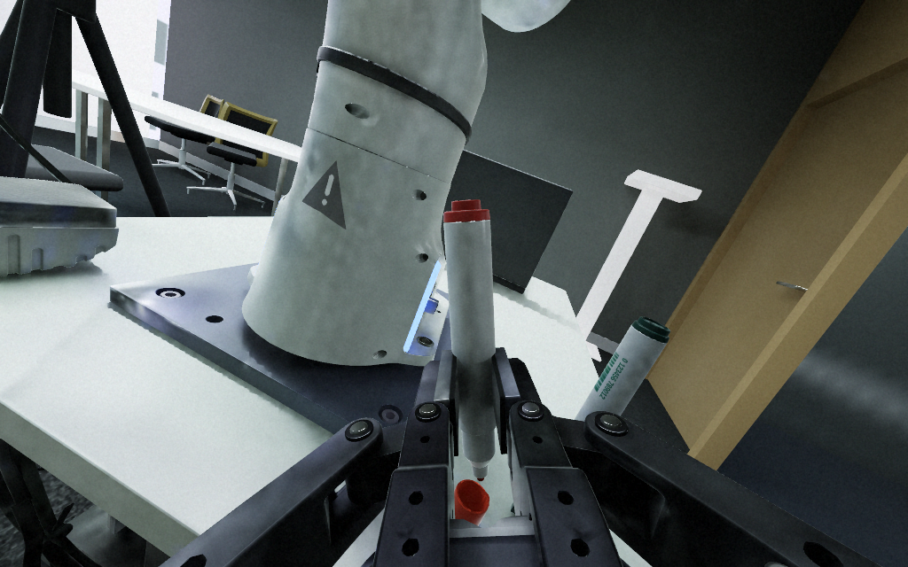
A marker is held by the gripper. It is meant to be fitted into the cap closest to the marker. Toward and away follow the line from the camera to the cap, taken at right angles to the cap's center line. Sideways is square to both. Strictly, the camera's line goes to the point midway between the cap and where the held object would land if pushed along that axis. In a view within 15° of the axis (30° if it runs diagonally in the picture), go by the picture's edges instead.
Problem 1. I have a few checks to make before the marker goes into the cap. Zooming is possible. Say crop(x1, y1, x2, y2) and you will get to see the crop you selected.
crop(420, 420, 530, 530)
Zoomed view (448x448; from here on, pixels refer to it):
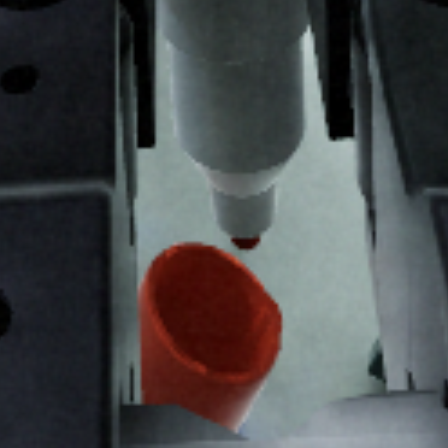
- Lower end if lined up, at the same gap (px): (246, 245)
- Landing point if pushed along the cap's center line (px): (213, 308)
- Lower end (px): (245, 244)
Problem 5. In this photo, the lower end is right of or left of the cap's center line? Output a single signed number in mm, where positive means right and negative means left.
0
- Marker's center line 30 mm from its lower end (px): (233, 9)
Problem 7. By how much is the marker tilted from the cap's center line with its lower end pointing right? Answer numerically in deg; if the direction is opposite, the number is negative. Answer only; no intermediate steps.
23.2
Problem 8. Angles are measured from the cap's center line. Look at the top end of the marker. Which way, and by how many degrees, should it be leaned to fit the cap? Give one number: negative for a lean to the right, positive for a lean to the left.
-23.2°
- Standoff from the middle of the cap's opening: 10 mm
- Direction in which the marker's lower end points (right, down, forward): [0.06, 0.97, 0.22]
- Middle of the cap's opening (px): (213, 309)
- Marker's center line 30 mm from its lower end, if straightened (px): (350, 38)
